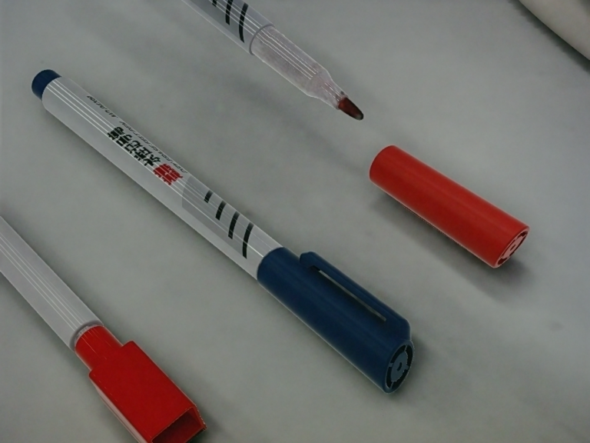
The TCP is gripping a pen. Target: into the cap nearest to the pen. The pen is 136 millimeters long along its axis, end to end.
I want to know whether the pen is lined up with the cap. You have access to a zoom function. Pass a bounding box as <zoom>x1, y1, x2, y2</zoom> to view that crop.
<zoom>250, 10, 450, 210</zoom>
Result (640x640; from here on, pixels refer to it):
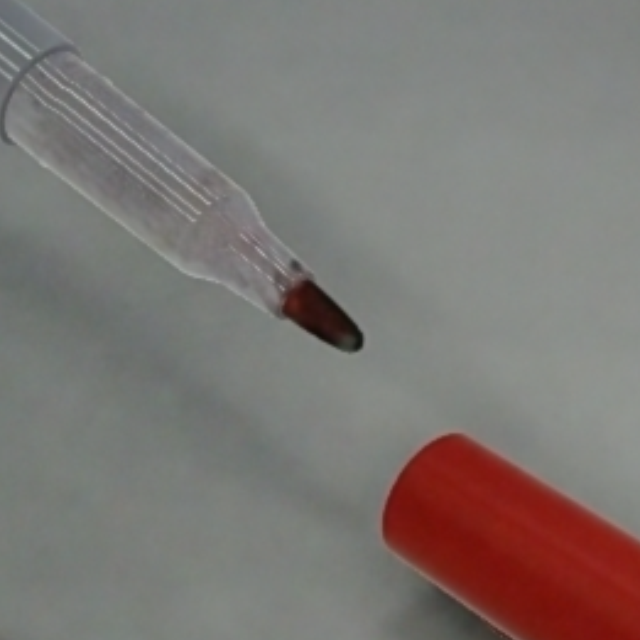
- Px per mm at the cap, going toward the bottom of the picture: 12.9
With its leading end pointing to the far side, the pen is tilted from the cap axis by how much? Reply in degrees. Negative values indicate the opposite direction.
+11
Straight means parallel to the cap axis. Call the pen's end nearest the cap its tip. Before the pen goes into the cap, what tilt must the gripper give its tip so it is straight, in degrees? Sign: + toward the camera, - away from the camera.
+11°
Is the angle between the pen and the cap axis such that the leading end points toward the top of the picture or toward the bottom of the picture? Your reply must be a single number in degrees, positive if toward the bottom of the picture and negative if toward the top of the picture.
+6
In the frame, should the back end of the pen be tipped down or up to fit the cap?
down
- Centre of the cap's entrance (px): (428, 493)
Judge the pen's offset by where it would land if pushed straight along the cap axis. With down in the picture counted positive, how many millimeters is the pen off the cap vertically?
-6.7 mm
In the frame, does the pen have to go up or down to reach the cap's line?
It has to go down in the frame.
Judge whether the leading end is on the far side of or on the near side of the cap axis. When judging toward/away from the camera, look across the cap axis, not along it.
Near side
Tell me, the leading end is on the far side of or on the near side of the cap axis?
Near side
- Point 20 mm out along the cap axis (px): (252, 379)
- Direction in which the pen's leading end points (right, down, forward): [0.70, 0.61, -0.37]
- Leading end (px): (360, 347)
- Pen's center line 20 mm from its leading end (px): (180, 205)
